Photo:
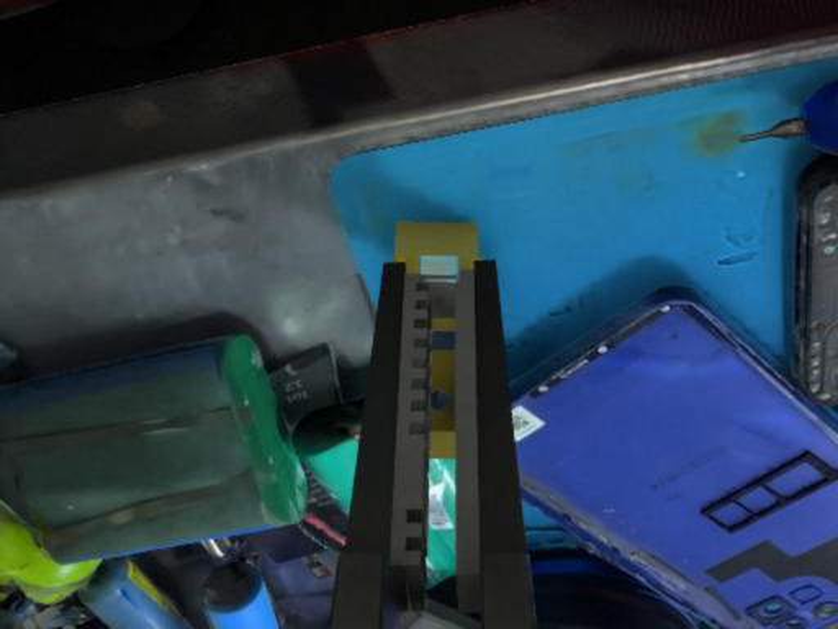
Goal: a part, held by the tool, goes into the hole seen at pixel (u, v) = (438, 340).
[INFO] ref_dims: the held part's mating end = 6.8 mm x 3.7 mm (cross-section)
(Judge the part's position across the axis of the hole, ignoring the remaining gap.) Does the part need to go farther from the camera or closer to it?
Farther from the camera, by 8.4 mm.
